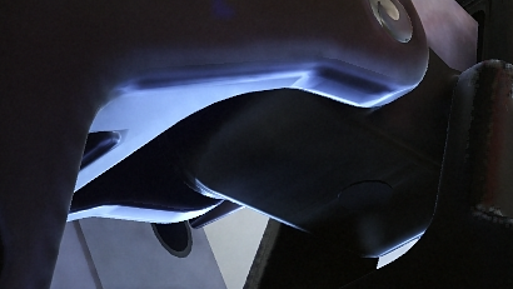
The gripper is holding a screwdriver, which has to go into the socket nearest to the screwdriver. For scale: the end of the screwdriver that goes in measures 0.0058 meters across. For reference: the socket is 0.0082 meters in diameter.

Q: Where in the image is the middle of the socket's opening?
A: [170, 225]

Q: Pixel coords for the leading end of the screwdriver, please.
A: [193, 223]

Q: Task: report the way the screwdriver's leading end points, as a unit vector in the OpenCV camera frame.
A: [-0.76, 0.55, 0.35]

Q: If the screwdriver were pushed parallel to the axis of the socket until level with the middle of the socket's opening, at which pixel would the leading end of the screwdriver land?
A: [185, 227]

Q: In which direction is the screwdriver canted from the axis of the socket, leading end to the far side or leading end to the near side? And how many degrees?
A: far side, 6°

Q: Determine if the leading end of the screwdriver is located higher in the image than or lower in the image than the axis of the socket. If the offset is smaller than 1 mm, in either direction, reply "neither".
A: lower

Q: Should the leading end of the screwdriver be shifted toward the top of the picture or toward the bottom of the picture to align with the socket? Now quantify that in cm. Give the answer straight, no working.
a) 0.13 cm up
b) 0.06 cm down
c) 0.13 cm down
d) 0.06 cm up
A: a

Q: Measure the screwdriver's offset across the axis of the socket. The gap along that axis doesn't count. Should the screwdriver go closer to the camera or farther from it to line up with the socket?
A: Closer

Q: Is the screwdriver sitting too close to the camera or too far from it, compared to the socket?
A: Too far
